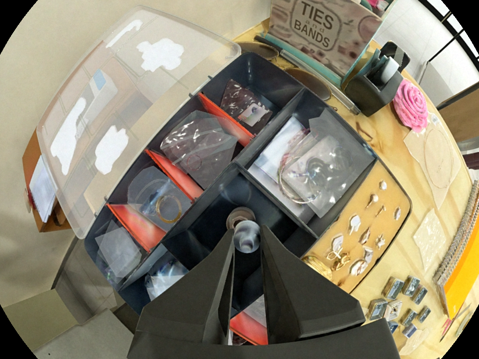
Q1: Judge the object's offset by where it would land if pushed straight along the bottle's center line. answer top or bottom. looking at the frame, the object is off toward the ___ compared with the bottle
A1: bottom
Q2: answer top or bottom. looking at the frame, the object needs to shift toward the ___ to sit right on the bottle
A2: top
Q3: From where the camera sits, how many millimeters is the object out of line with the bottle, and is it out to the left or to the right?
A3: 6 mm, to the right
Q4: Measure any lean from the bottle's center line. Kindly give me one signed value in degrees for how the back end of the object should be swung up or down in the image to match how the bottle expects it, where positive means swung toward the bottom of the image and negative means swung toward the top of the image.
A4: -10°
